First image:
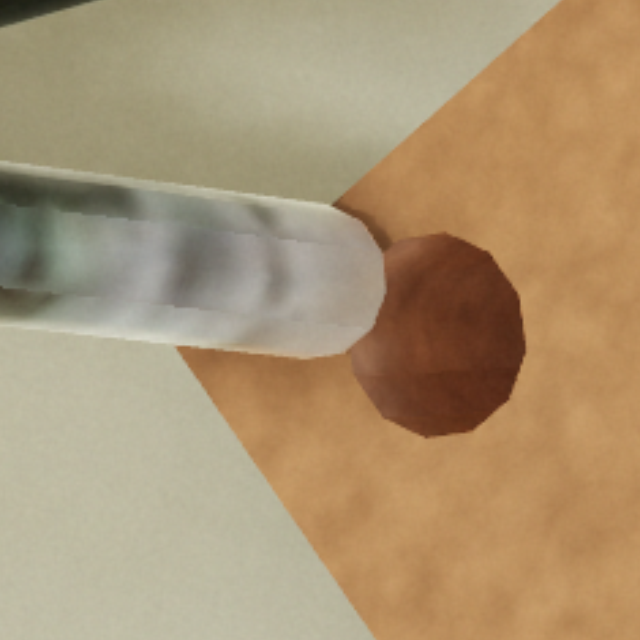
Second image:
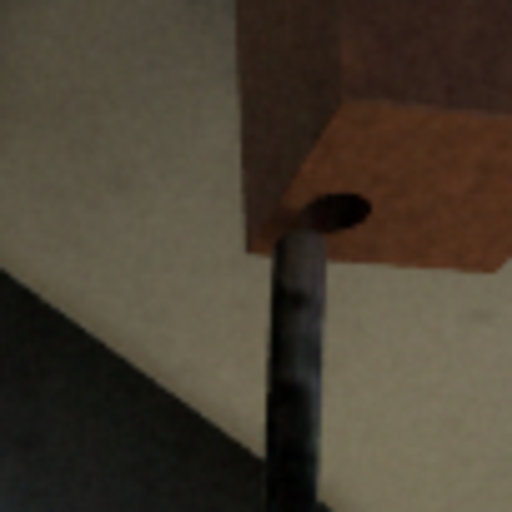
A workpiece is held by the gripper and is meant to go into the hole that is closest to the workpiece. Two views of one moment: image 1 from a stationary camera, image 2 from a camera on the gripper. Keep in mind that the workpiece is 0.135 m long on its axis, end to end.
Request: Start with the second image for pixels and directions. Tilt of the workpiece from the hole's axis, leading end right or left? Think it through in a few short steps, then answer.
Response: Leading end at [300, 240]
30 mm back along its center line: [293, 429]
If it were straight, that would be at [308, 431]
The difference has a component of 14.3 px left
At about 6.69 px/mm, that's 14.3 / 6.69 = 2.1 mm
Its back end leans asin(2.1 / 30) = 4° that way, so its leading end points right
Final answer: Right
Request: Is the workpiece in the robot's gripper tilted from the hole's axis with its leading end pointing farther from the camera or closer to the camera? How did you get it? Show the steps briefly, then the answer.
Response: Leading end at [300, 240]
30 mm back along its center line: [293, 429]
If it were straight, that would be at [308, 431]
The difference has a component of 3.4 px closer to the camera
At about 2.39 px/mm, that's 3.4 / 2.39 = 1.4 mm
Its back end leans asin(1.4 / 30) = 3° that way, so its leading end points farther from the camera
Final answer: Farther
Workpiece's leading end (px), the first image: [329, 283]
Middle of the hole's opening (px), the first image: [435, 335]
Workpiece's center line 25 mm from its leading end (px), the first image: [84, 255]
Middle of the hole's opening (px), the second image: [334, 213]
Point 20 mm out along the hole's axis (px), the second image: [340, 340]
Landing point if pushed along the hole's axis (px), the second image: [299, 217]
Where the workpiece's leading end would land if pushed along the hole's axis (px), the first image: [362, 282]
